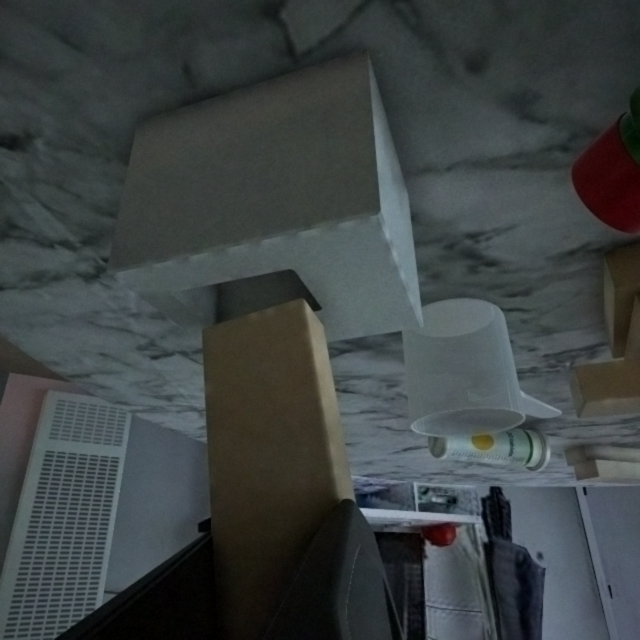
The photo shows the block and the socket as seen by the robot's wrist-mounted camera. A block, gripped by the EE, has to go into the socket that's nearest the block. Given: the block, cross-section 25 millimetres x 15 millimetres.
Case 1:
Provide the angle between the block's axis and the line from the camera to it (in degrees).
61 degrees

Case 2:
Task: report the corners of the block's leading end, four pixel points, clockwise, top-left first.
(200,327), (303,295), (323,324), (230,352)

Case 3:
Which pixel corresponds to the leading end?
(264,326)

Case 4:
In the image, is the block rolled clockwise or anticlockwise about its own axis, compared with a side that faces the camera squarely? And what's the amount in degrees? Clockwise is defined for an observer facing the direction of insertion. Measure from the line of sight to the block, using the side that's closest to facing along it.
Anticlockwise, 20 degrees

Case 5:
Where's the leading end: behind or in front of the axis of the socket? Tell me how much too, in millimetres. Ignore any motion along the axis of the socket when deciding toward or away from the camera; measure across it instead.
Behind, 1.7 mm

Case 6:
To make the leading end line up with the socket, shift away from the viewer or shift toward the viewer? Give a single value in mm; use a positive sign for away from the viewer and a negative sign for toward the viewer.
-1.7

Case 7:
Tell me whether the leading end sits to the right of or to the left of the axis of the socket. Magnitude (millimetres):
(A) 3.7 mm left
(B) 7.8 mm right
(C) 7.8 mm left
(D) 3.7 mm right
D

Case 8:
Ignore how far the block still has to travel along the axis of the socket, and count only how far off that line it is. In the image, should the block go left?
Yes

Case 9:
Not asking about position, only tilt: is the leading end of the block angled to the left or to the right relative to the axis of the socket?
Left

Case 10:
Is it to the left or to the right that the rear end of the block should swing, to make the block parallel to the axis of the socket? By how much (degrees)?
Left, 8 degrees

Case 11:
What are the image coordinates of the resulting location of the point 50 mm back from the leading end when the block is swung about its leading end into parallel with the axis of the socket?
(254,563)

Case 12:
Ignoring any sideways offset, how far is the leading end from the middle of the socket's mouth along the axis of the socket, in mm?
5.4 mm

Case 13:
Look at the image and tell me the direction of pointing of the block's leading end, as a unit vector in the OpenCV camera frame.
[-0.16, -0.86, 0.49]

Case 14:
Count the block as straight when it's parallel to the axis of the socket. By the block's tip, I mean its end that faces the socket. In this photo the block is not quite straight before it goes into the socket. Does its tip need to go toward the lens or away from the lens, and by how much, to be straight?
Toward the lens, 4°

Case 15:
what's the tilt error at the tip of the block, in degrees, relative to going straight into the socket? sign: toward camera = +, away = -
-4°

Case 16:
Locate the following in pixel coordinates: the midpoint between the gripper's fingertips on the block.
(282,530)

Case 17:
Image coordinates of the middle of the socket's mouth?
(249,301)

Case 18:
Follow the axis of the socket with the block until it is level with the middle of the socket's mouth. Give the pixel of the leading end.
(264,305)

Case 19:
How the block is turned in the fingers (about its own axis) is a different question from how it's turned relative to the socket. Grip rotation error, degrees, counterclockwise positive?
-2°
